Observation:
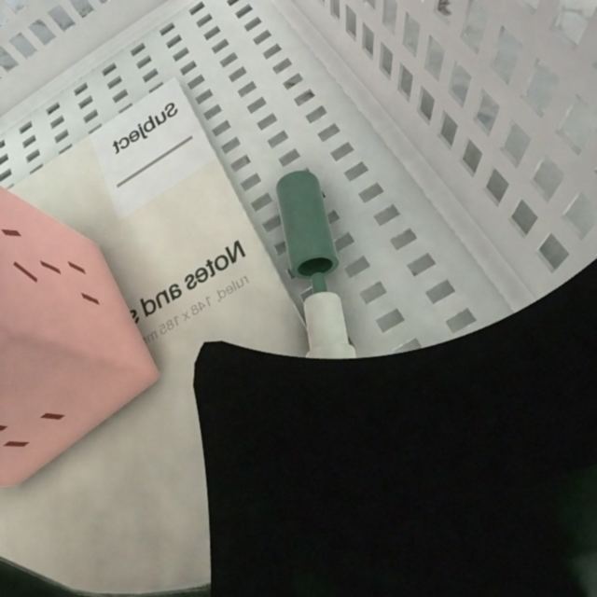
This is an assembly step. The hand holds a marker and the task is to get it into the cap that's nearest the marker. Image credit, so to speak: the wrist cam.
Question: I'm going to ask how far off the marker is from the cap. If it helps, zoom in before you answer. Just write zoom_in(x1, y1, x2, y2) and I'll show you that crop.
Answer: zoom_in(200, 240, 390, 430)
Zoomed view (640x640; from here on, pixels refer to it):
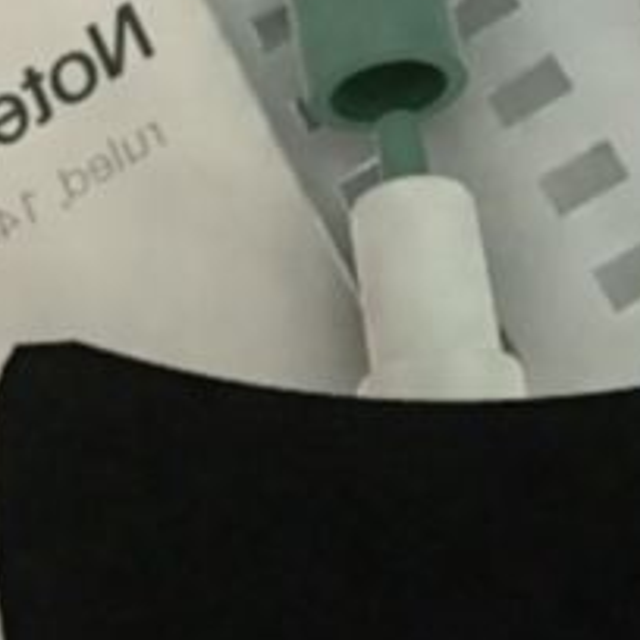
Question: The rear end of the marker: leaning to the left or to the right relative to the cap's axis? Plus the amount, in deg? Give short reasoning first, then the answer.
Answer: Leading end at (396, 114)
20 mm back along its center line: (433, 340)
If it were straight, that would be at (446, 343)
The difference has a component of 12.6 px to the left
At about 13.22 px/mm, that's 12.6 / 13.22 = 1.0 mm
Its rear end leans asin(1.0 / 20) = 3° that way, so its leading end points to the right
Answer: 3 degrees left
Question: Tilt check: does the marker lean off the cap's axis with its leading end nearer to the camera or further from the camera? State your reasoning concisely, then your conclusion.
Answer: If it were straight, the marker would be seen about 63° from end-on
It's seen about 60° from end-on
Its rear end leans 63 - 60 = 3° nearer to the camera, so its leading end points further from the camera
Answer: Further
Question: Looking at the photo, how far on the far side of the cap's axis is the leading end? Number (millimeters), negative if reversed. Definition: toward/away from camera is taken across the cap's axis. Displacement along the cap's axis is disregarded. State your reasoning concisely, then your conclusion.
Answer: Leading end at (396, 114), cap at (388, 92)
Gap along the axis ≈ 3.4 mm
Pushed straight in, it lands at (388, 78)
Its miss has a component of 13.2 px nearer to the camera
Scale that way ≈ 5.76 px/mm
Offset = 13.2 / 5.76 = 2.3 mm
Answer: -2.3
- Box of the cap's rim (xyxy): [328, 60, 448, 122]
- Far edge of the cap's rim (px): (394, 119)
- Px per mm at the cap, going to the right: 11.9
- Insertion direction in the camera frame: [-0.17, -0.89, 0.42]
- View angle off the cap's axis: 62 degrees
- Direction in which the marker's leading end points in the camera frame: [-0.12, -0.88, 0.46]
